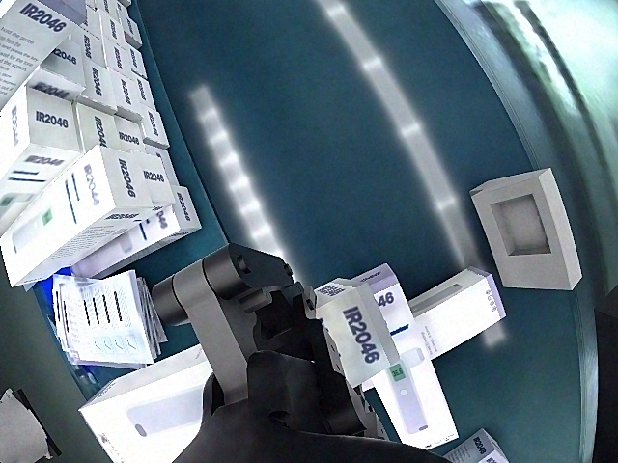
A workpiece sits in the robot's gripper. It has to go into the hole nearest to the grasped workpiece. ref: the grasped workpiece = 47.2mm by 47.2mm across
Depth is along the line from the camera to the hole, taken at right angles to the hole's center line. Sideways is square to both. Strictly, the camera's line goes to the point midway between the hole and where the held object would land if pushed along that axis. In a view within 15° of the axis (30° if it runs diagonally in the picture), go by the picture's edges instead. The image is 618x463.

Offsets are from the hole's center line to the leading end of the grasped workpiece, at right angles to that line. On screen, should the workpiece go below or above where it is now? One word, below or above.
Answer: below
